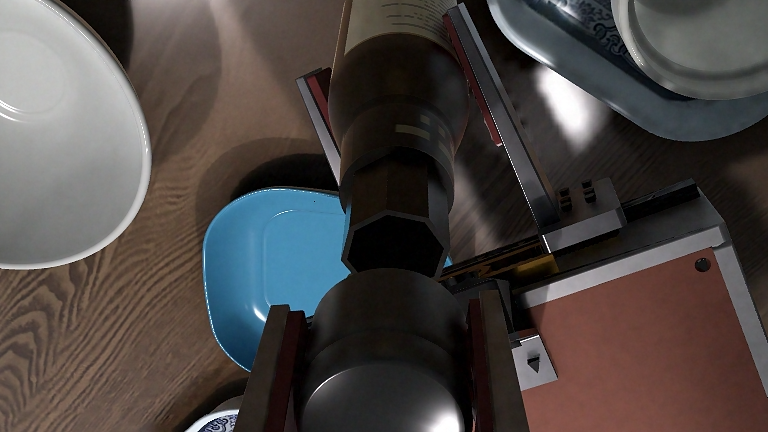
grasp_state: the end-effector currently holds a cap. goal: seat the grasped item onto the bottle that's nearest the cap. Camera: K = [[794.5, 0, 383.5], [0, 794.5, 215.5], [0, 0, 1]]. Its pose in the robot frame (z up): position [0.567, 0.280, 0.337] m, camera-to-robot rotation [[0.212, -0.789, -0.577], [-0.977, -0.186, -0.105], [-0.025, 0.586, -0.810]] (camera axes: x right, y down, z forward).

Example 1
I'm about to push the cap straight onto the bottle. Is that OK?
Not yet. Tilt the cap's back end 9° to the far side, pivoting on its leading end. Shift the cap 4 mm to the far side. Then push it straight on.
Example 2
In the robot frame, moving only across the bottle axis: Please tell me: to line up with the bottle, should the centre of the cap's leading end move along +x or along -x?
-x
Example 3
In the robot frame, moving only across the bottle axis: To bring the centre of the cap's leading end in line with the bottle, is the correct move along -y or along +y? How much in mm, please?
2 mm -y
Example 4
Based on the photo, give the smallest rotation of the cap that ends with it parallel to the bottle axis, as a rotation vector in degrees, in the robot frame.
[3, -8, 0]
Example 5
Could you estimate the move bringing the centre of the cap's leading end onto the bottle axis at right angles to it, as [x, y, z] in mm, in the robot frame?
[-4.0, -1.6, 0.0]
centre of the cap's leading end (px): (389, 335)
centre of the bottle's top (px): (395, 253)
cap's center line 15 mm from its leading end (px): (386, 384)
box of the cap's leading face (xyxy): [311, 268, 468, 396]
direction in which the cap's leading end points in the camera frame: [0.04, -0.46, 0.89]
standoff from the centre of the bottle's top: 31 mm
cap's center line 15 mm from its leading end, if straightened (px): (387, 393)
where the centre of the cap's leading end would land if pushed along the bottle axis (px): (392, 239)
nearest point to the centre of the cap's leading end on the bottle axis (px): (393, 350)
